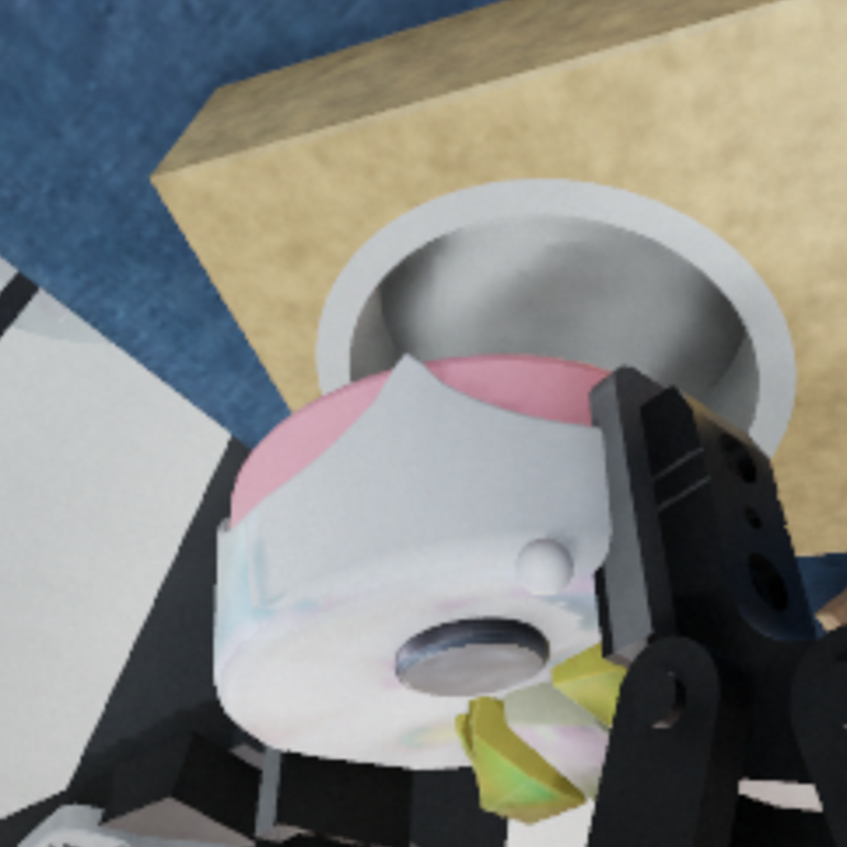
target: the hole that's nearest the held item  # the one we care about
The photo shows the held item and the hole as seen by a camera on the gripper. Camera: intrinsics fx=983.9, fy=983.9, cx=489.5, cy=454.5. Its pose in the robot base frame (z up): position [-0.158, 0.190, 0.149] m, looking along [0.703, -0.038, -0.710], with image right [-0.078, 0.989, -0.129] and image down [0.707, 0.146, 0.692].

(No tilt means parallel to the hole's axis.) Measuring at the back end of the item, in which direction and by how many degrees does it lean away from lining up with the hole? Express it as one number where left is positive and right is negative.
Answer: -16°
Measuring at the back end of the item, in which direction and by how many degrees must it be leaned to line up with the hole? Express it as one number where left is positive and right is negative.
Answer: +16°
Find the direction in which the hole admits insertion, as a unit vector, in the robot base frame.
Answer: [0.00, 0.00, -1.00]
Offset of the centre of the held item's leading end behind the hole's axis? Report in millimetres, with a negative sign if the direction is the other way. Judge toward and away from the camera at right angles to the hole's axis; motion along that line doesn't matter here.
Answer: -6.8
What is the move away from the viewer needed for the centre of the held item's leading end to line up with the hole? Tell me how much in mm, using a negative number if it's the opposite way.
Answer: 6.8
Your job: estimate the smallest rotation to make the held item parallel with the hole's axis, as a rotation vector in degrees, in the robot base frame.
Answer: [15, -11, 0]
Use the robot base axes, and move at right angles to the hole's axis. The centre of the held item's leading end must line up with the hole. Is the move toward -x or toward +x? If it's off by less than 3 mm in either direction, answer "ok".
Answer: +x
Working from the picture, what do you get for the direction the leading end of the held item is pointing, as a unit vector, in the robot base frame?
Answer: [-0.18, -0.26, -0.95]
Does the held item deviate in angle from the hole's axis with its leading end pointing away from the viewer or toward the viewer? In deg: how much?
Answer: 11° toward
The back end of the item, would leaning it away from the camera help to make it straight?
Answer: No
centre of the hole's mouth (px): (549, 395)
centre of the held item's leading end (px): (468, 495)
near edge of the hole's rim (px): (583, 218)
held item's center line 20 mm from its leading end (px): (484, 619)
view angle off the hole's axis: 41°
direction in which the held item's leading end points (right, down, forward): [-0.12, -0.82, 0.55]
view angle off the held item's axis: 59°
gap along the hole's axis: 33.2 mm
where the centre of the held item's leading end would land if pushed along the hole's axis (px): (496, 356)
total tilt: 19°
